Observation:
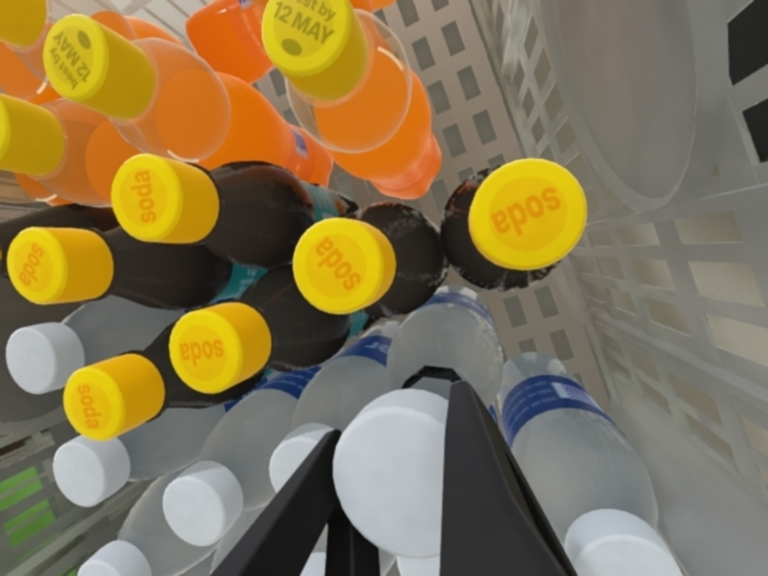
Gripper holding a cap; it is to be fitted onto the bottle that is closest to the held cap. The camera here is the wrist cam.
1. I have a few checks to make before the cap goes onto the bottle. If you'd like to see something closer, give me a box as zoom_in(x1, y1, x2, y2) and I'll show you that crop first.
zoom_in(270, 280, 540, 550)
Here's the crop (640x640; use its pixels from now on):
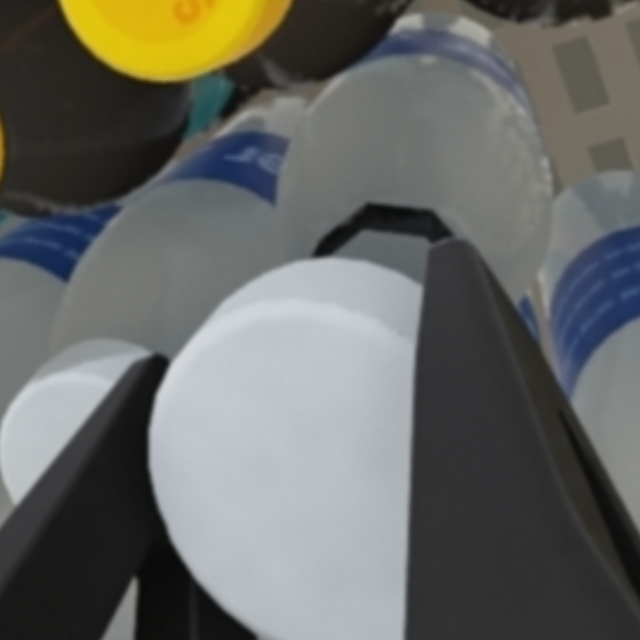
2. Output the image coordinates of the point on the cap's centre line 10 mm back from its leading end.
(317, 474)
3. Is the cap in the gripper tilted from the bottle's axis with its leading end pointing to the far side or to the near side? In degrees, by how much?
Far side, 2.3 degrees
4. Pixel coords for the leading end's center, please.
(346, 416)
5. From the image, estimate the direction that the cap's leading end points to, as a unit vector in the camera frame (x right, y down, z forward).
[0.32, -0.04, 0.95]
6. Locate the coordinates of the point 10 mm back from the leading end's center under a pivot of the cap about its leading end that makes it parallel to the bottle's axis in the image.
(329, 484)
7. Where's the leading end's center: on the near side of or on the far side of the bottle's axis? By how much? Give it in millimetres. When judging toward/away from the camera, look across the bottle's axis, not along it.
Near side, 7.0 mm
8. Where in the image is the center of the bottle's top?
(389, 304)
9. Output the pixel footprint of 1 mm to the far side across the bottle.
6.8
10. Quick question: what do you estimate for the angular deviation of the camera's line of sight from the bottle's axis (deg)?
24.7 degrees
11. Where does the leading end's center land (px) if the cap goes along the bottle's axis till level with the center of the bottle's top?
(387, 254)
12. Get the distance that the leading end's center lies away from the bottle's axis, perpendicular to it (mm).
7.2 mm
